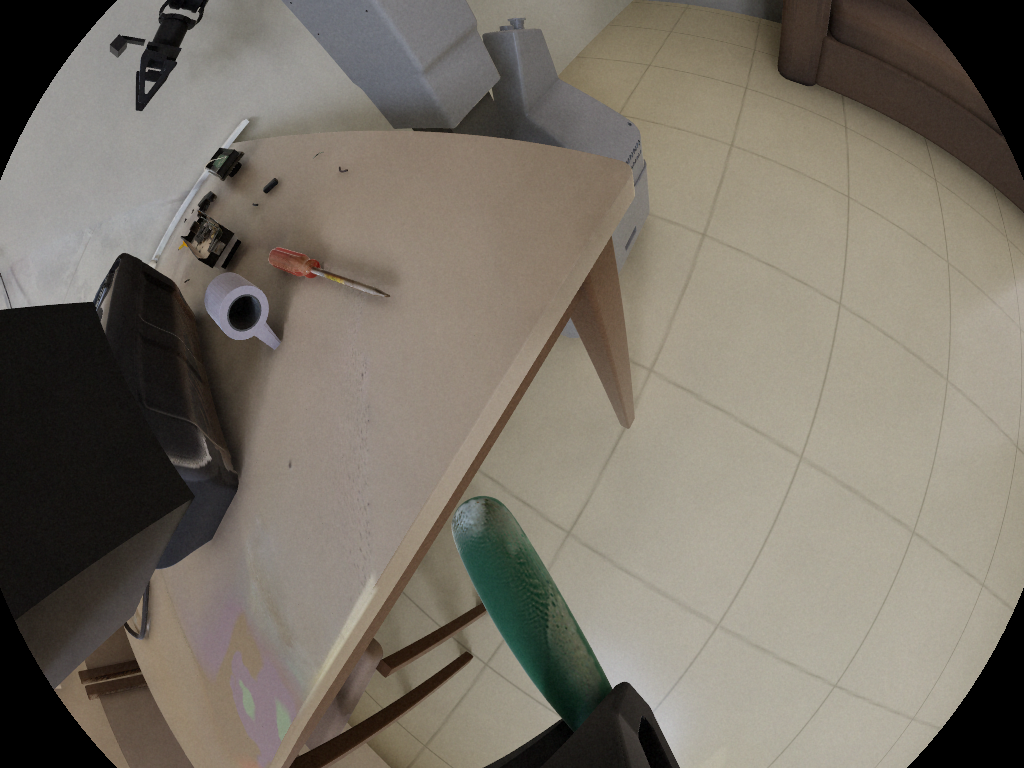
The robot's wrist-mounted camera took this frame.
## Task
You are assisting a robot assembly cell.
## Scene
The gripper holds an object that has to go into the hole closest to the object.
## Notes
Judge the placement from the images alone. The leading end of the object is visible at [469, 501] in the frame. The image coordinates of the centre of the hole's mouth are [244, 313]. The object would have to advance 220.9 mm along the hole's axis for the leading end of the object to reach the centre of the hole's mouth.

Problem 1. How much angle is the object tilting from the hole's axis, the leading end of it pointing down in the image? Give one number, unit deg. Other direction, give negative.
-6

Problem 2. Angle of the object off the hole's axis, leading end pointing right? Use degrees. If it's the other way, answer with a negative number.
26

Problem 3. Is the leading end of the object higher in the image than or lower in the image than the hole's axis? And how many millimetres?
higher, 5.9 mm

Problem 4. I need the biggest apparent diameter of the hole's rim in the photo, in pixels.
35 px

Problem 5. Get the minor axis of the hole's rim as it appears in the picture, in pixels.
29 px

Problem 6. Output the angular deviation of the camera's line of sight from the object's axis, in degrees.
69°

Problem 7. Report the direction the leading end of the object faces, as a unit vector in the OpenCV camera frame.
[-0.47, -0.69, 0.55]

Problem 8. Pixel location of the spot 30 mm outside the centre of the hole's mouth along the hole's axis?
[258, 325]

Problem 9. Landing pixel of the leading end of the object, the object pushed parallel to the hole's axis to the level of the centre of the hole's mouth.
[233, 311]
